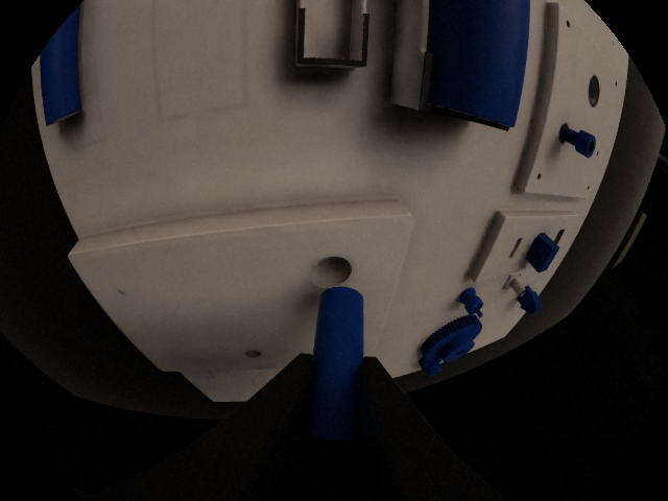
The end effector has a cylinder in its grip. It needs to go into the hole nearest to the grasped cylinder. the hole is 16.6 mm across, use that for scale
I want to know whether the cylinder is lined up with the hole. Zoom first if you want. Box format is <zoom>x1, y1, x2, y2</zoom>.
<zoom>200, 191, 510, 501</zoom>
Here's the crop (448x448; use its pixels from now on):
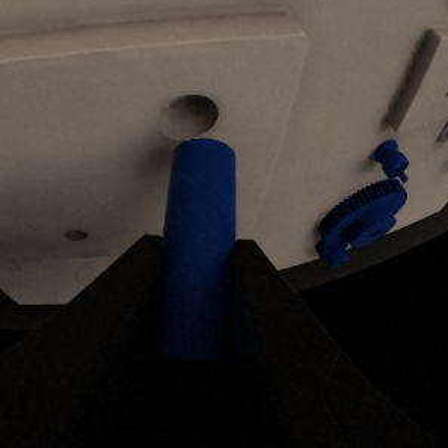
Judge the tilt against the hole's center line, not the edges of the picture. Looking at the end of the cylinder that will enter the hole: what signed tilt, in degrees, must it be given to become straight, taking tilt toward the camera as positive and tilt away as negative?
-2°
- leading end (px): x=204, y=155
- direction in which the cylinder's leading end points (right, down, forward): [0.07, -0.70, 0.72]
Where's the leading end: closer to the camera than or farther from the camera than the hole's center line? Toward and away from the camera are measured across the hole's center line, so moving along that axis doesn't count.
farther
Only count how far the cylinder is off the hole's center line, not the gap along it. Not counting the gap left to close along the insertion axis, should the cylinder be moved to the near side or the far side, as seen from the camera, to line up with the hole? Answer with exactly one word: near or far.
near
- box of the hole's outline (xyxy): [158, 95, 218, 139]
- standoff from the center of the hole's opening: 12.1 mm
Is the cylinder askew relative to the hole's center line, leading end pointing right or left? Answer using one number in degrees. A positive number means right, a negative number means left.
16
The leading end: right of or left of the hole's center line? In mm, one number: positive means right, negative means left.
1.2
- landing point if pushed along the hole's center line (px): x=194, y=123
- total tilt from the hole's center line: 16°
